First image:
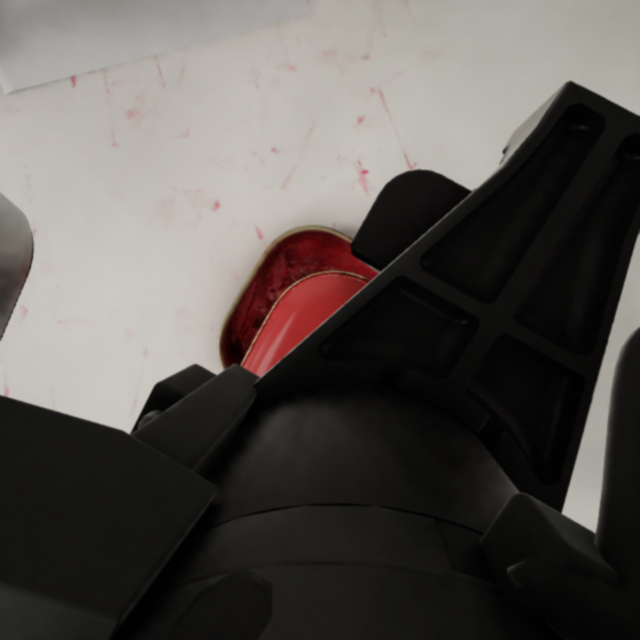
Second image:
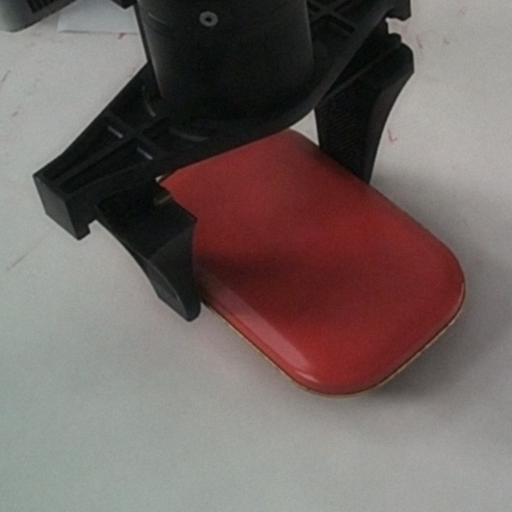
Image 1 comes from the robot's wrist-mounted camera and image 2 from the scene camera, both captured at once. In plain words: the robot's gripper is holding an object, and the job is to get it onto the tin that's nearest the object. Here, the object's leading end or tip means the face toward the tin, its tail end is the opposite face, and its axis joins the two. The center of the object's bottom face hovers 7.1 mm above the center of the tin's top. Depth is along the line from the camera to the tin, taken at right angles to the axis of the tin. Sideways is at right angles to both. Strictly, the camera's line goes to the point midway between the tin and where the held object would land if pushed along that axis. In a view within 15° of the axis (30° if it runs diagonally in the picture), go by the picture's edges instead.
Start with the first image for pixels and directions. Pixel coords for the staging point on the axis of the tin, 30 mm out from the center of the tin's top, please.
[383, 386]
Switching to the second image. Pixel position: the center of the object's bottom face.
[300, 255]
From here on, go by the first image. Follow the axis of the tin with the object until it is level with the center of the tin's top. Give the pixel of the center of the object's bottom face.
[397, 413]
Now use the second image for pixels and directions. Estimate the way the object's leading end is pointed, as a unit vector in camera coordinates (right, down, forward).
[-0.02, 0.66, 0.75]
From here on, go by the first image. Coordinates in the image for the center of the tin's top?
[374, 367]
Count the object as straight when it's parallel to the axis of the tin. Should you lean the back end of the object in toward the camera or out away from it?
toward
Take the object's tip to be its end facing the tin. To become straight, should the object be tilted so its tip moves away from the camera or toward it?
It should be tilted so its tip moves away from the camera.
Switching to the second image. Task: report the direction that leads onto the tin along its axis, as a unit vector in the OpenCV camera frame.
[-0.01, 0.72, 0.69]
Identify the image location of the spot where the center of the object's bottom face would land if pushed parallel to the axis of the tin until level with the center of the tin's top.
[301, 266]
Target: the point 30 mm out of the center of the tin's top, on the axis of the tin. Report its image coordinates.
[289, 177]
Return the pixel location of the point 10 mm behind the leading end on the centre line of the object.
[299, 240]
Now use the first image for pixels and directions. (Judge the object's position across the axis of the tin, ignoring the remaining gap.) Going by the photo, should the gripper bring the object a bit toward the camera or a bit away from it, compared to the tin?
A bit toward the camera, 22.3 mm.
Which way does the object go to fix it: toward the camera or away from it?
Toward the camera, 22.3 mm.
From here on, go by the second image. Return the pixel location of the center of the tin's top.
[294, 227]
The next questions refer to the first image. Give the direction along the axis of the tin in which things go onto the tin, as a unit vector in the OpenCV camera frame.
[0.05, -0.10, 0.99]
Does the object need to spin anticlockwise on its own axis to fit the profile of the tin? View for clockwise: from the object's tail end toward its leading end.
No
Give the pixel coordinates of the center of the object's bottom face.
[400, 419]
